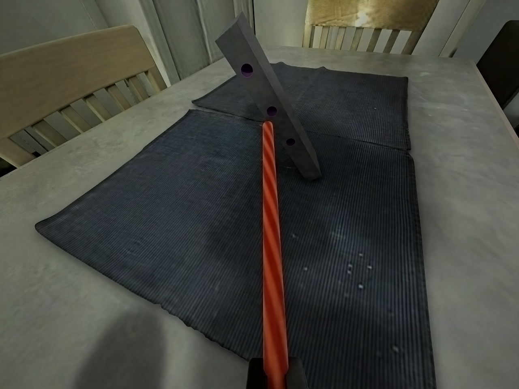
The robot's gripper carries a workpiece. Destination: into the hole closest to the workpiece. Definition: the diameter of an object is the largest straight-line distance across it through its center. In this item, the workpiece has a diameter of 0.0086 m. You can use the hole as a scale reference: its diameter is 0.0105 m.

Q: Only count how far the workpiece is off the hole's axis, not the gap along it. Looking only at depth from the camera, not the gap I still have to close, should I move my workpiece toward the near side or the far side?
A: Toward the far side.
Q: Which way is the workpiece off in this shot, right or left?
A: It's off to the left.
